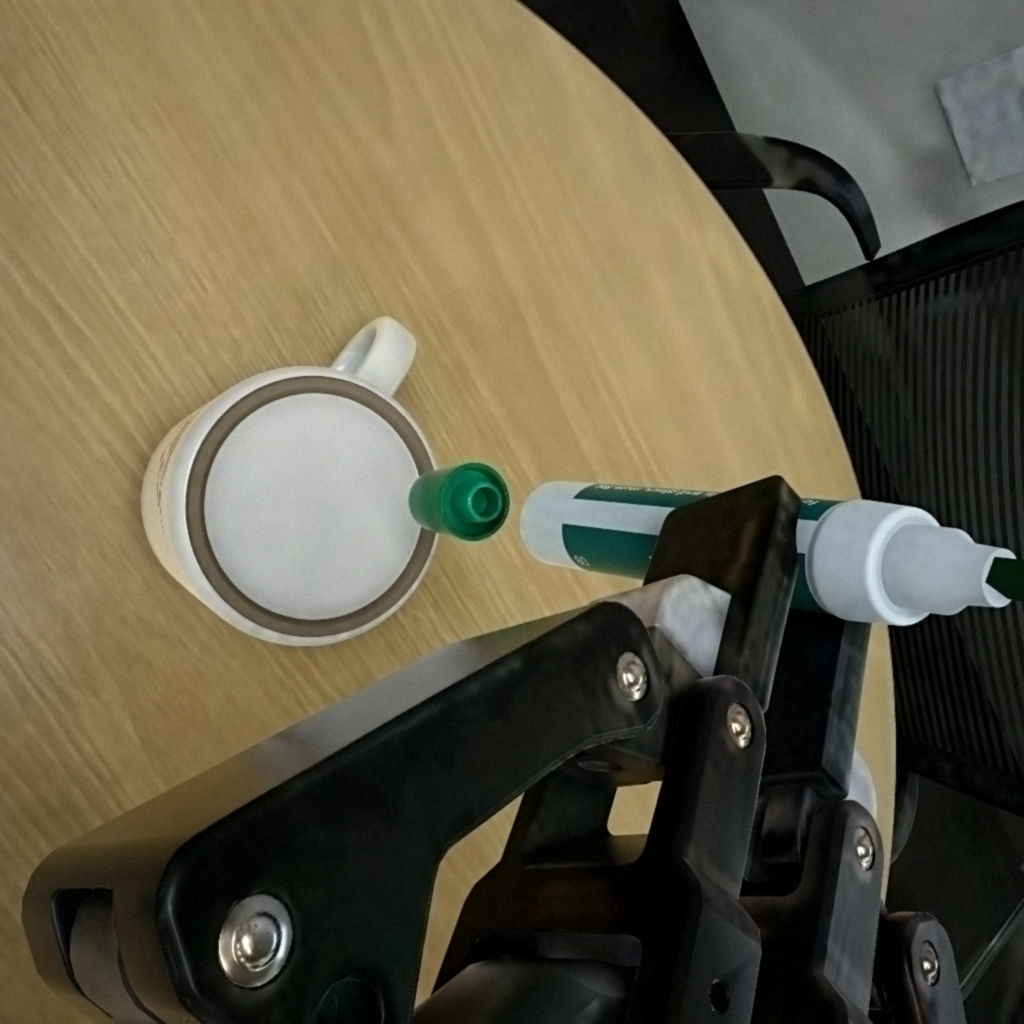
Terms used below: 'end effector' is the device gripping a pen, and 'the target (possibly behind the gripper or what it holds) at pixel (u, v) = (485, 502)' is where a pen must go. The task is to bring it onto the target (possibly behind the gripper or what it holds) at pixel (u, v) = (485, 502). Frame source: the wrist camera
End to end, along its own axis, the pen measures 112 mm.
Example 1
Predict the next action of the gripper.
Move the pen 3.8 mm up in the image and 6.2 mm towards the camera. Then guide it straight on.
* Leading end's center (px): (554, 522)
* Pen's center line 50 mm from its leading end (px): (702, 541)
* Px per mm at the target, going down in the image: 4.3
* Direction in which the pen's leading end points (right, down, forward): [-0.47, -0.05, 0.88]
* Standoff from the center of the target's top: 21.2 mm
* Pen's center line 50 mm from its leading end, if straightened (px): (706, 532)
